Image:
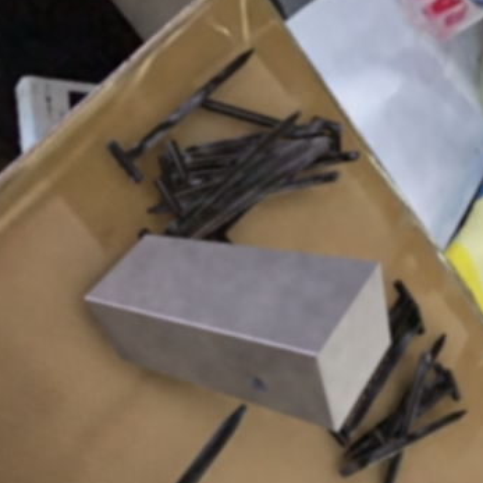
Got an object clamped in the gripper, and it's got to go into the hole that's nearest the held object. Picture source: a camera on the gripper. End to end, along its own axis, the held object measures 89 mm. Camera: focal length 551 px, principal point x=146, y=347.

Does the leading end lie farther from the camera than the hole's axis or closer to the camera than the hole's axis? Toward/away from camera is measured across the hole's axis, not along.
farther
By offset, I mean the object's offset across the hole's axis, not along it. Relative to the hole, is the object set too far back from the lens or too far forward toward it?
Too far back from the lens, 4.3 mm.
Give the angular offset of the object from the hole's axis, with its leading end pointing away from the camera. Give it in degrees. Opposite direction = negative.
1
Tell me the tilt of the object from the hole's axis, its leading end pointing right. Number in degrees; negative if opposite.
1
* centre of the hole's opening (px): x=256, y=383
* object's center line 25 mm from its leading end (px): x=197, y=469
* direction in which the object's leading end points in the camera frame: [0.61, -0.67, 0.43]
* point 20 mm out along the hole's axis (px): x=220, y=435
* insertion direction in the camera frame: [0.59, -0.69, 0.41]
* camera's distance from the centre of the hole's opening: 16.6 cm
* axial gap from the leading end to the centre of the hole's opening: 5.9 mm
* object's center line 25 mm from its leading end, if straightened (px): x=198, y=471
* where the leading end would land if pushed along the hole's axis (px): x=255, y=390
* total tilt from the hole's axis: 2°
